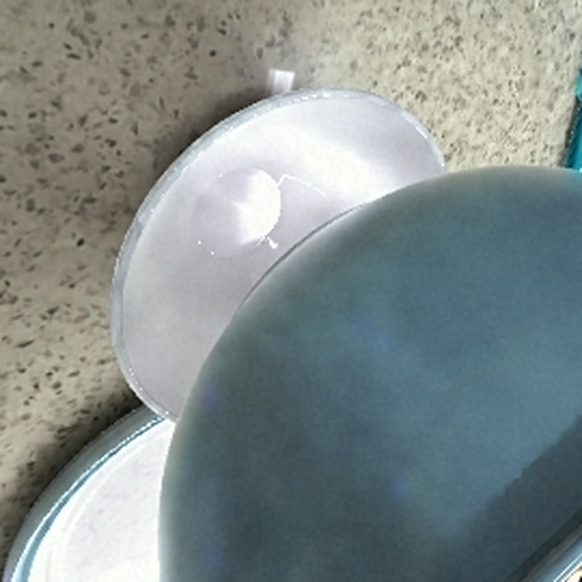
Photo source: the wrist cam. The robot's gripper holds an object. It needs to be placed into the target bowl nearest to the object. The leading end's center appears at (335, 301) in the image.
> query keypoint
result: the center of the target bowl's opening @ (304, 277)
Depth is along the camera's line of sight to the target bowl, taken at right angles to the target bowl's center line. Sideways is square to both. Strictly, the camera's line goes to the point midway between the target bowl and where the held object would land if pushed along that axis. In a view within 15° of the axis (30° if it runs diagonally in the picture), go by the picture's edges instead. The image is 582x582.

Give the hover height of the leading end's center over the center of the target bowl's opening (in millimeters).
21.8
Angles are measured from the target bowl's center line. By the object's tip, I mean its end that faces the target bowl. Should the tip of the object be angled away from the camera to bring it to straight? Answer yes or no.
yes
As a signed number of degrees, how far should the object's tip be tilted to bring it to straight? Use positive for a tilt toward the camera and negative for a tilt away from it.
-17°
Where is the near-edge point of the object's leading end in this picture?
(279, 255)
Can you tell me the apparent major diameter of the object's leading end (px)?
275
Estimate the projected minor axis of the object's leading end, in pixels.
120
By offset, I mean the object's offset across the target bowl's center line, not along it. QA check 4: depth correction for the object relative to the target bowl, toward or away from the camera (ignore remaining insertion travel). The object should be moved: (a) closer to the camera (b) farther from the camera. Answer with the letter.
b
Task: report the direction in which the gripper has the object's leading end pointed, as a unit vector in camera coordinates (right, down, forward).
[-0.57, -0.60, 0.57]
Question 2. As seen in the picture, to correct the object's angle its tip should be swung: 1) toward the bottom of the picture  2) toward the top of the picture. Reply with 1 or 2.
1
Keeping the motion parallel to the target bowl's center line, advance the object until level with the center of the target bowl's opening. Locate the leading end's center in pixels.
(299, 267)
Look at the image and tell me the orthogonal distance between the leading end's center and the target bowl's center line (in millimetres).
5.1
